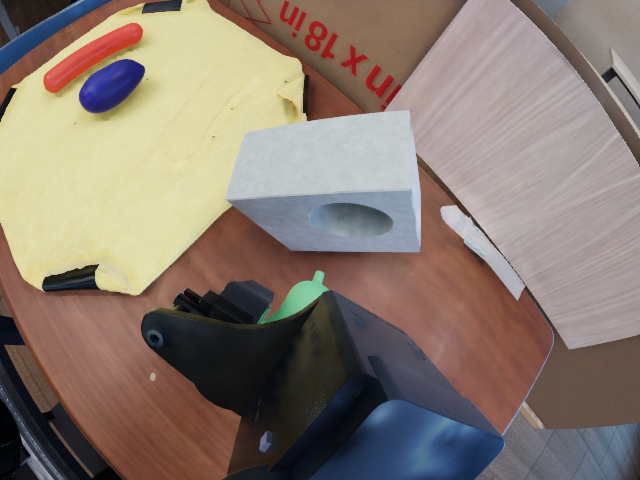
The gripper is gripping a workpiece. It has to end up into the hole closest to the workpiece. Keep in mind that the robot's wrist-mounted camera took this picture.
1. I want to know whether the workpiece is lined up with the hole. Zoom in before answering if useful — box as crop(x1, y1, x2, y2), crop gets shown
crop(230, 160, 440, 370)
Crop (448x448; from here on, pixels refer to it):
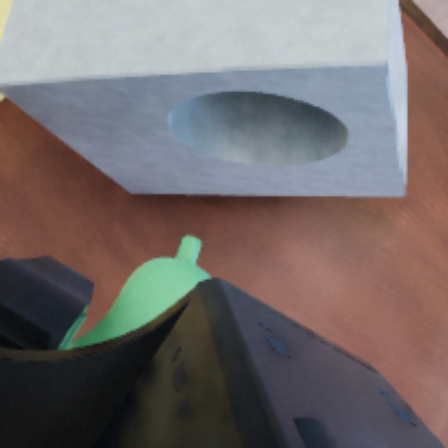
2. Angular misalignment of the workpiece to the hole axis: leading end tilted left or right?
Right
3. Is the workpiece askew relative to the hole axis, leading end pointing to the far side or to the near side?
Far side
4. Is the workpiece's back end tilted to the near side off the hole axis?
Yes
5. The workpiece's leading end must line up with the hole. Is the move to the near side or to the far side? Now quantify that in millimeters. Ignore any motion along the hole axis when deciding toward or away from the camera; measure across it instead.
Near side, 4.7 mm
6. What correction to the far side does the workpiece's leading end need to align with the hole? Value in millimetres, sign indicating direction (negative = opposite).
-4.7
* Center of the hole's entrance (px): (257, 133)
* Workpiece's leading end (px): (193, 238)
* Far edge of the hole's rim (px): (250, 164)
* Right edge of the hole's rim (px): (347, 143)
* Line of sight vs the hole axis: 67°
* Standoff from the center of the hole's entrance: 24.4 mm
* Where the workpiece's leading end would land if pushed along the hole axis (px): (206, 135)
